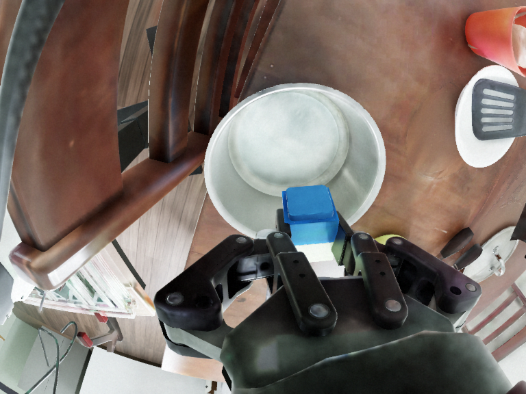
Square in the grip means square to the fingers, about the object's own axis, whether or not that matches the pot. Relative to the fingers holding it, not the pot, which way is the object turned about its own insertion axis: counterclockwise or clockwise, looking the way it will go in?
Counterclockwise

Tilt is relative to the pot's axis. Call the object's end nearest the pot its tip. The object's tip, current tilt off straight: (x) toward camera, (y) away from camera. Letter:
x

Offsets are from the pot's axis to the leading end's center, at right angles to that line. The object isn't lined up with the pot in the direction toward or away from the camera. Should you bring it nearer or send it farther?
Nearer

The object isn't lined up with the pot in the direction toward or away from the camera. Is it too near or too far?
Too far

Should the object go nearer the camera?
Yes
